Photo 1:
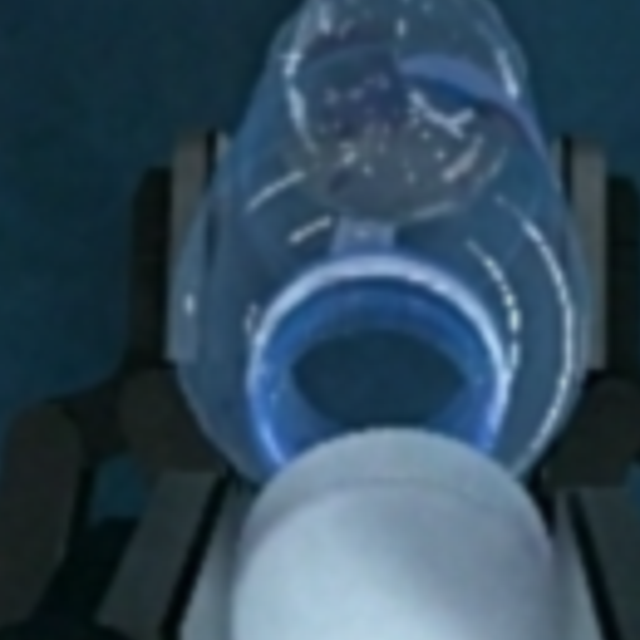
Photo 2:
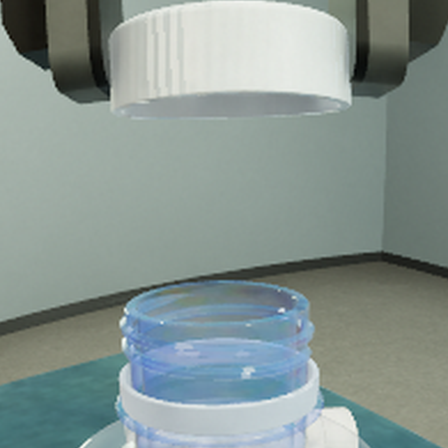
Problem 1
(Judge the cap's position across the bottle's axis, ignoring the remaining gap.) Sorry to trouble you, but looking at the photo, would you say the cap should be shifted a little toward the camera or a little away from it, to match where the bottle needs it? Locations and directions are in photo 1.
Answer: toward
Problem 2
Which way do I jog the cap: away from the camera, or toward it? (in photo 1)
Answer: toward
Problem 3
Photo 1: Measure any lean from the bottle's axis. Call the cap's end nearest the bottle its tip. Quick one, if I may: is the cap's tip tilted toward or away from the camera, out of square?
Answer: Away
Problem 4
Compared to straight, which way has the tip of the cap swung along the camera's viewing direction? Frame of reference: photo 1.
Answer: Away from the camera
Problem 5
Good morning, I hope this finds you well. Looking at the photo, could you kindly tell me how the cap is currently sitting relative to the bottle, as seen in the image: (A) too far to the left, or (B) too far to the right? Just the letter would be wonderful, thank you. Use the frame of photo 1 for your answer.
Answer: B
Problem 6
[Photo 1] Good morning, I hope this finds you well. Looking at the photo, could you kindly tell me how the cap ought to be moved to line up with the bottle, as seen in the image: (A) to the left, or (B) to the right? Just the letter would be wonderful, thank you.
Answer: A
